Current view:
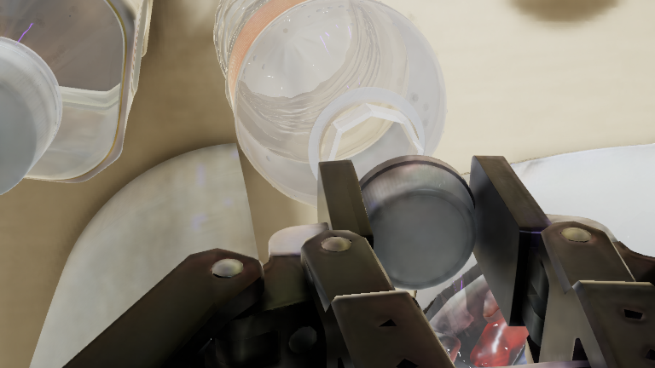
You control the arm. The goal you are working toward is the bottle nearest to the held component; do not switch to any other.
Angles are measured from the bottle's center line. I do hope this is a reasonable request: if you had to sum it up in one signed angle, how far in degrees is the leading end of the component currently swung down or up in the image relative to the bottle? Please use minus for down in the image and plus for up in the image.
+4°
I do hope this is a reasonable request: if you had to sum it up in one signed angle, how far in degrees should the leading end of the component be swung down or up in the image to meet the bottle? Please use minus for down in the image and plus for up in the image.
-4°
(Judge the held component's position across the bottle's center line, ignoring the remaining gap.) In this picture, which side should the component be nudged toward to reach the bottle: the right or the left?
It should be nudged toward the left.
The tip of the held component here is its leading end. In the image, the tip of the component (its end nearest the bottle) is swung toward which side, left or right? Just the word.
right
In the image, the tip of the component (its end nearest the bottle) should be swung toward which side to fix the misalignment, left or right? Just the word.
left
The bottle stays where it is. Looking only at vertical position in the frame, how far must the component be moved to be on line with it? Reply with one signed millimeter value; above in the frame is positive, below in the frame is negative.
+7.1 mm
